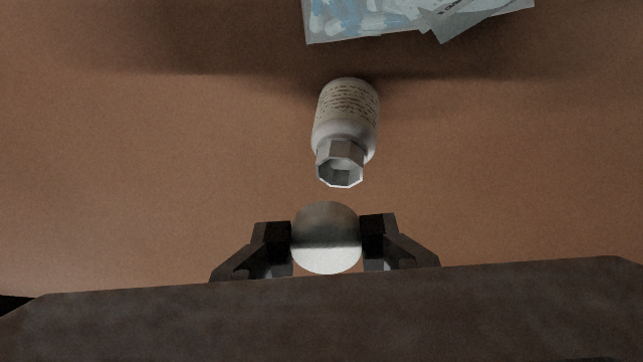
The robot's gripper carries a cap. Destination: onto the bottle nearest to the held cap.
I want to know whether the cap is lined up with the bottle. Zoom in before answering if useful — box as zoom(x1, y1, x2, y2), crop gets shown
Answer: zoom(210, 120, 400, 310)
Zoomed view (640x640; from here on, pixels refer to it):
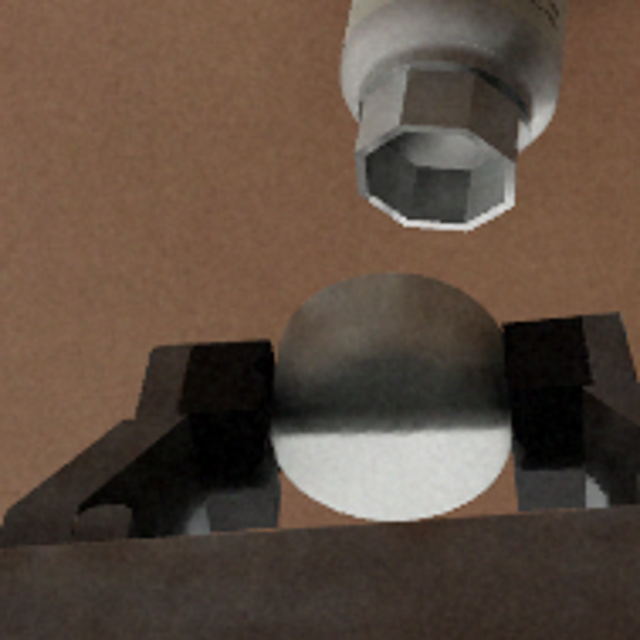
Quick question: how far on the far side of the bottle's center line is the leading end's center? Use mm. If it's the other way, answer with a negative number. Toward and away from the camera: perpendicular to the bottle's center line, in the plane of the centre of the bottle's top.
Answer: -2.8
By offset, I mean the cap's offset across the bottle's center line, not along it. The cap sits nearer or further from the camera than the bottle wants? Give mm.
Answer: Nearer, 2.8 mm.
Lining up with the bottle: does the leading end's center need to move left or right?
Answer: right
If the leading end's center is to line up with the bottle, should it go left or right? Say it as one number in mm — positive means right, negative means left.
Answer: 2.0
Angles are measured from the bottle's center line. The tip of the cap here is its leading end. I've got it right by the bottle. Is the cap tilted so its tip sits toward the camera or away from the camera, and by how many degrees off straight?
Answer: Tip away from the camera, 16°
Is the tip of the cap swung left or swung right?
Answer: It's swung left.
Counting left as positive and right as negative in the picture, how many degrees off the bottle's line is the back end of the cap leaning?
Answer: -5°
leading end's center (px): (393, 361)
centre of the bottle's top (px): (435, 179)
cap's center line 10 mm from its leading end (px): (391, 416)
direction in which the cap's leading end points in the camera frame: [0.03, -0.59, 0.81]
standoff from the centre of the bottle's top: 33.1 mm
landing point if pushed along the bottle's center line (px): (423, 164)
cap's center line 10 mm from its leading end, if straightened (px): (382, 429)
